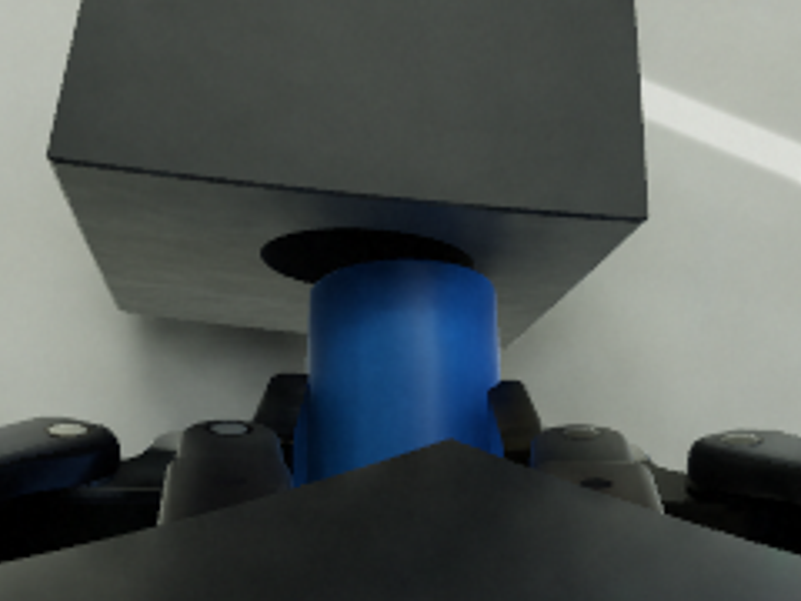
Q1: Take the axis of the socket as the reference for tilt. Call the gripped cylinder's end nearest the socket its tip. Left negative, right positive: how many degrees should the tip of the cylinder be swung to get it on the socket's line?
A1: 3°
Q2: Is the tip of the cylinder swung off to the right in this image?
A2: No.
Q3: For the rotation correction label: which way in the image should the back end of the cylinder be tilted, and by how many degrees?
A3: Left, 3°
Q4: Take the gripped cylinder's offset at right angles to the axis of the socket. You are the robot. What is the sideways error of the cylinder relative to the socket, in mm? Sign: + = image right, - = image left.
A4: +6.3 mm
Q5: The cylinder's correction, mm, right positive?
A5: -6.3 mm
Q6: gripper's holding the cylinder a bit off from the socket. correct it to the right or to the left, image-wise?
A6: to the left
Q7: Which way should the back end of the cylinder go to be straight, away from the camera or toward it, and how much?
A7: Away from the camera, 6 degrees.
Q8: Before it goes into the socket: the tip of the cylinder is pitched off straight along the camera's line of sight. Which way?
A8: Away from the lens
